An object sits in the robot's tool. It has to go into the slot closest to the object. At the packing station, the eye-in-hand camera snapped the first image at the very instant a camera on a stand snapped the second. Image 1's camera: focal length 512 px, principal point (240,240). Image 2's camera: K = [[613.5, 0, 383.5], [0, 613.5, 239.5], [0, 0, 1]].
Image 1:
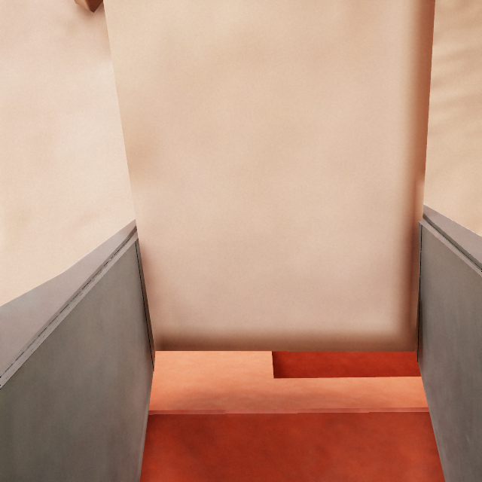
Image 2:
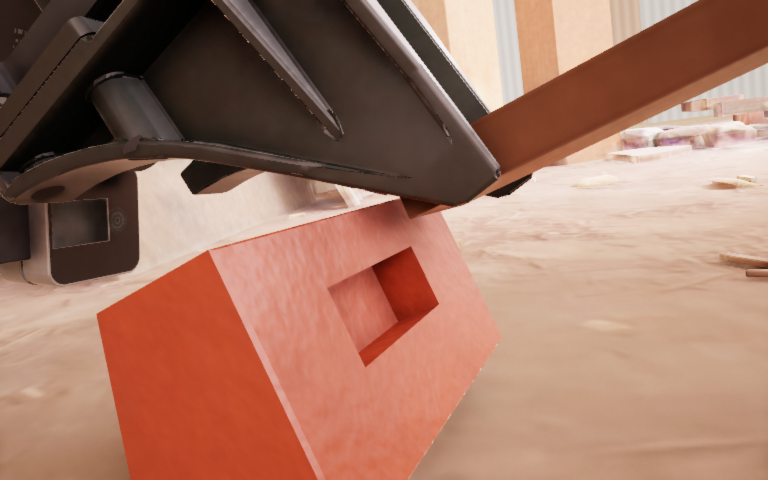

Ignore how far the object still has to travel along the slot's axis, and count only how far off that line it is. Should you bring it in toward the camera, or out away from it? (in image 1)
Out away from it
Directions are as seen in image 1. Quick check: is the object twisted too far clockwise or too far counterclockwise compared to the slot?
clockwise
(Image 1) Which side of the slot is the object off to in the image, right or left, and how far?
Left, 19.9 mm
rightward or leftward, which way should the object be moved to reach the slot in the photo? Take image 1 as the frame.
rightward
